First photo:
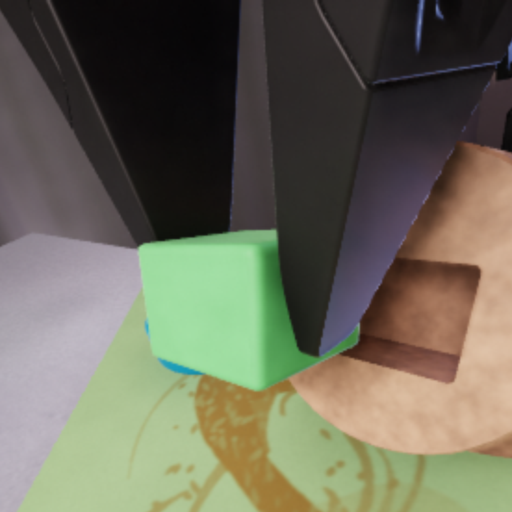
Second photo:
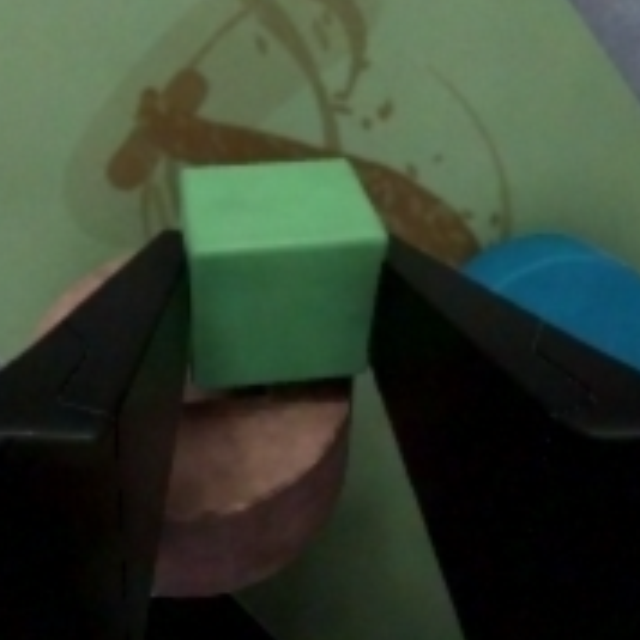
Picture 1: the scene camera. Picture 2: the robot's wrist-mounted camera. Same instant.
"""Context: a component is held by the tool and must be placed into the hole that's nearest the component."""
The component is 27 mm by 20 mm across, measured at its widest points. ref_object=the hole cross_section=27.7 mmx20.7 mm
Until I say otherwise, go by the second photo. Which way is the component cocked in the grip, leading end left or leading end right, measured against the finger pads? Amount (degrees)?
0°
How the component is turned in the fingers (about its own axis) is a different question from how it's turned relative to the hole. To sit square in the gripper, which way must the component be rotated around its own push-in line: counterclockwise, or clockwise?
It must be rotated clockwise, by 6 degrees.
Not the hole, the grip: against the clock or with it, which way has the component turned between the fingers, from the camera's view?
against
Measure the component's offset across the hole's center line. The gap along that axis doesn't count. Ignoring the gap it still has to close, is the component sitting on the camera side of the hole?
Yes
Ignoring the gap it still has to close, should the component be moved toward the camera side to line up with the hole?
No
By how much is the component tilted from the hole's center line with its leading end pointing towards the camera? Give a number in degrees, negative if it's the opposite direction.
1
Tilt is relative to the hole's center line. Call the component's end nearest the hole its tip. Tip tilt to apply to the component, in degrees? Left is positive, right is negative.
-3°
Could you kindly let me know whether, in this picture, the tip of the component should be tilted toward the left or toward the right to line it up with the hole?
The tip should be tilted toward the right.
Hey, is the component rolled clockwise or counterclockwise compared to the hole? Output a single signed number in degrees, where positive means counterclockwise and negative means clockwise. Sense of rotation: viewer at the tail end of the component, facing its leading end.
4
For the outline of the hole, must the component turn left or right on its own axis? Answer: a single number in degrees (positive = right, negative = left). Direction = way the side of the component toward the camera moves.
-4
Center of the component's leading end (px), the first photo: (298,283)
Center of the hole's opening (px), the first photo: (385,314)
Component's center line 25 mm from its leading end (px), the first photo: (200,310)
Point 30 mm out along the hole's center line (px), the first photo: (294,357)
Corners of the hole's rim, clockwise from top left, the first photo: (324,251), (483,265), (453,385), (315,348)
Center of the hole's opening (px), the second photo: (186,350)
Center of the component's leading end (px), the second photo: (269,334)
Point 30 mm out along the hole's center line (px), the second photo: (172,214)
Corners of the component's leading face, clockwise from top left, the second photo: (181,296), (333,284), (369,377), (191,394)
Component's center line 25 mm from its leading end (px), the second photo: (276,209)
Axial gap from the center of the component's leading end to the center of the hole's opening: 8 mm
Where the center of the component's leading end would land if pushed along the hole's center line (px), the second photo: (269,369)
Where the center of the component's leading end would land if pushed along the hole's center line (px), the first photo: (321,277)
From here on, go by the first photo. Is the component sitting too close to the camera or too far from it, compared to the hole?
Too far
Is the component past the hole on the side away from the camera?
Yes
